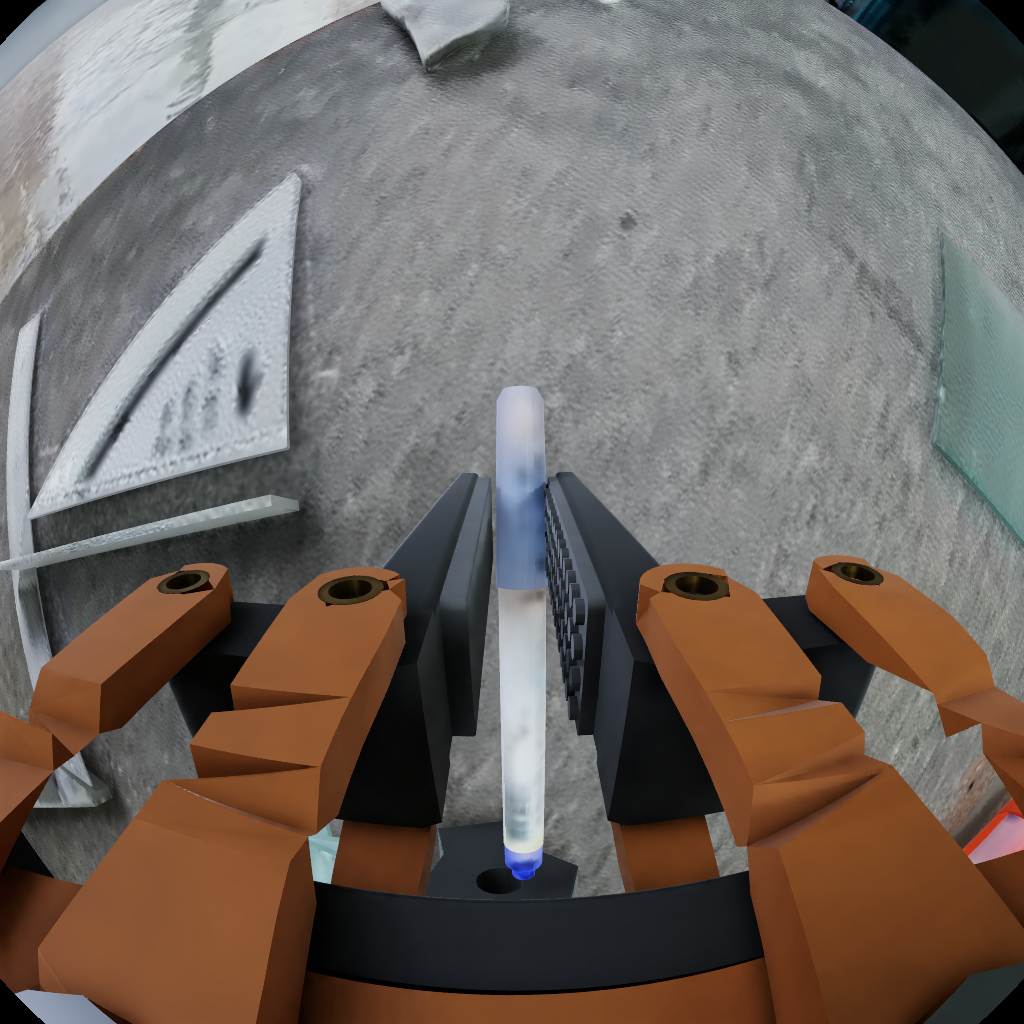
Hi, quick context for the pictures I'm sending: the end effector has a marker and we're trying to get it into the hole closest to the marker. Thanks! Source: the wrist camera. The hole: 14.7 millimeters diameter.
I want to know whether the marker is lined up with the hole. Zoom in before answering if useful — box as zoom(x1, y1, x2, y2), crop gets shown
zoom(410, 720, 640, 950)
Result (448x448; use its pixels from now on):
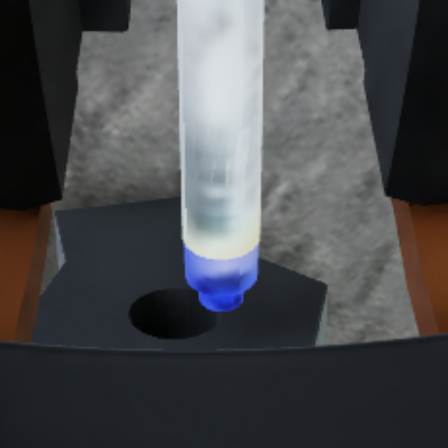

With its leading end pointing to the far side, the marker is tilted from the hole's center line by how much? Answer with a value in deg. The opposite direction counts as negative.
9

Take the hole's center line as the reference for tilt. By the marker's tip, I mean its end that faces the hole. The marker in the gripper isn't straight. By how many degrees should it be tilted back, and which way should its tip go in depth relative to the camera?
9°, tip toward the camera

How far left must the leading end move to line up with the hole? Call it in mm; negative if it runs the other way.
7.2

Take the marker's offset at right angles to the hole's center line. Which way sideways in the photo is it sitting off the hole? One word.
right

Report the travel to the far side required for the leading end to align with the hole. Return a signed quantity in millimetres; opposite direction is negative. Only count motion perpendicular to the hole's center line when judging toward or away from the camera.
8.0

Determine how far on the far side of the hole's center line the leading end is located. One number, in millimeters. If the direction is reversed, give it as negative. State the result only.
-8.0

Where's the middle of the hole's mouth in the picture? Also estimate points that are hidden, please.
(175, 313)

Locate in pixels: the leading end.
(221, 297)

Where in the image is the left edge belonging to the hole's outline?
(127, 312)

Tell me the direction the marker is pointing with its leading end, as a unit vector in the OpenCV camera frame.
[0.01, 1.00, 0.02]

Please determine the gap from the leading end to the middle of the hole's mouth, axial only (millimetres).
9.0 mm

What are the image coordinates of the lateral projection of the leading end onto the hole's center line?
(173, 270)

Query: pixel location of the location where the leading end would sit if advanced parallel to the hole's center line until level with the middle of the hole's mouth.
(221, 340)

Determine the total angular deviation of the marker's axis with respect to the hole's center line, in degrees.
9°
